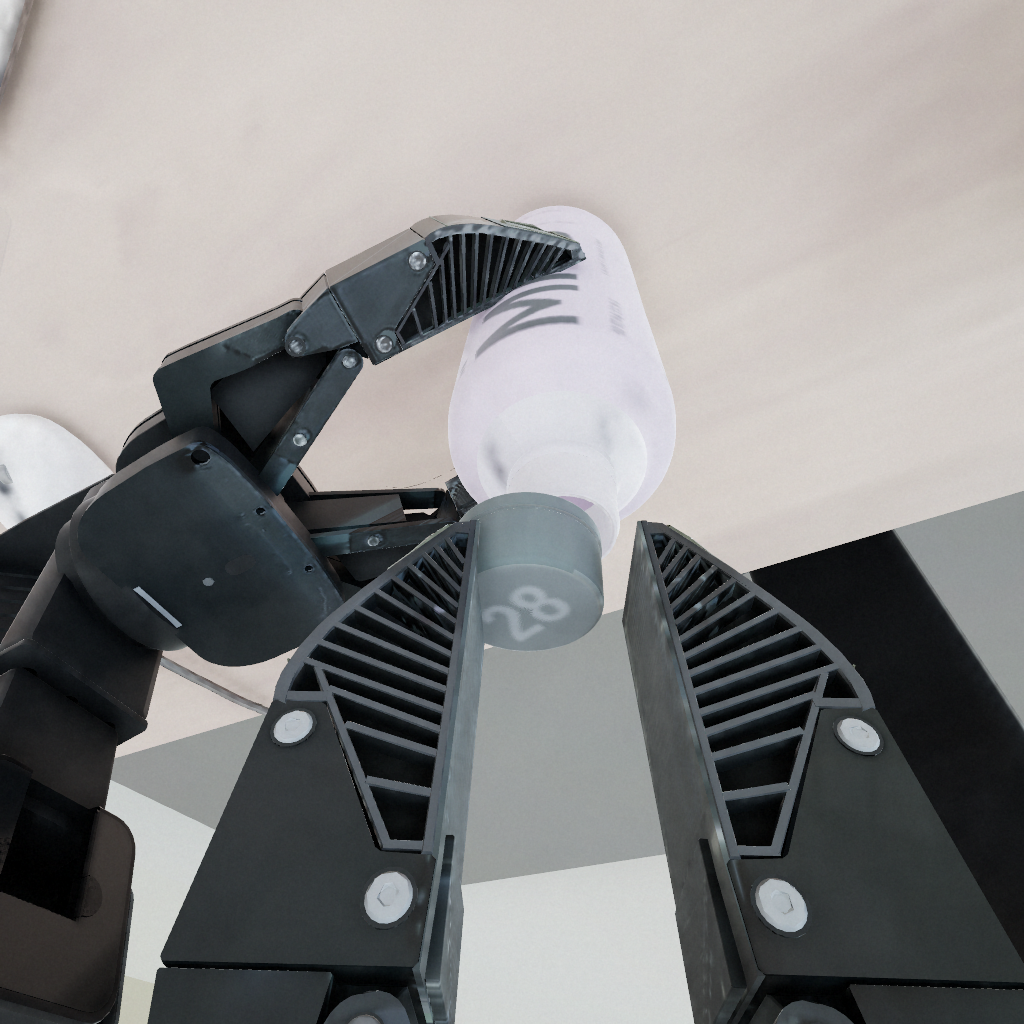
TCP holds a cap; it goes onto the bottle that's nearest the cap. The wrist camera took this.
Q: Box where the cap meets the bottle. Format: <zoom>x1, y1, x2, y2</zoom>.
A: <zoom>360, 370, 690, 700</zoom>
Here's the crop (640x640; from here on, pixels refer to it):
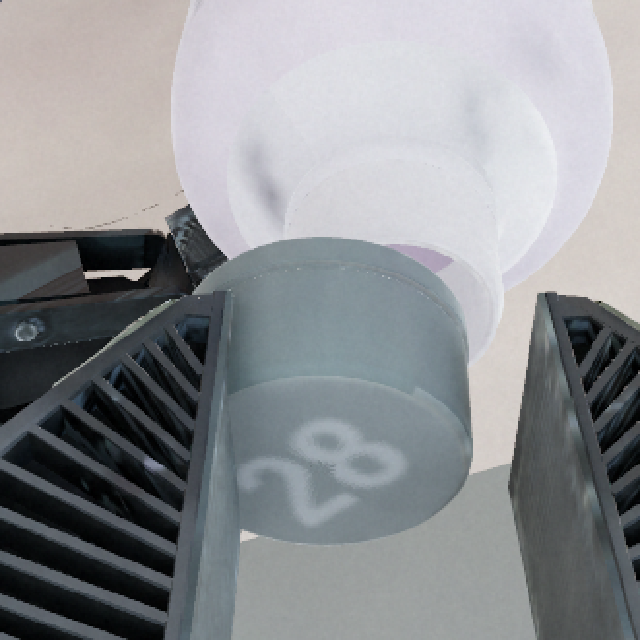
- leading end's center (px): [323, 337]
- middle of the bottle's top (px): [393, 318]
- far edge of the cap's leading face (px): [325, 425]
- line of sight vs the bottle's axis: 42°
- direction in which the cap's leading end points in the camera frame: [0.03, -0.71, 0.71]
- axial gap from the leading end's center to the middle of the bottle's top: 7.6 mm
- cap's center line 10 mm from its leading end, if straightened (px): [320, 405]
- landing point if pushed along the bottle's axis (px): [325, 291]
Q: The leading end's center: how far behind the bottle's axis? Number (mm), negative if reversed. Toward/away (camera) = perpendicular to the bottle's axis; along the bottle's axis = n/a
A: -4.1
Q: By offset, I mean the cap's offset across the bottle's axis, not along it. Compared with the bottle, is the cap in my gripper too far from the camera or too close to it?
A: It's too close to the camera.
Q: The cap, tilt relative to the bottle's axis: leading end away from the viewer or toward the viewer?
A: toward
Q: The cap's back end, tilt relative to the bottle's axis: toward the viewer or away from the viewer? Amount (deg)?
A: 5° away
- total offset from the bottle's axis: 8.8 mm
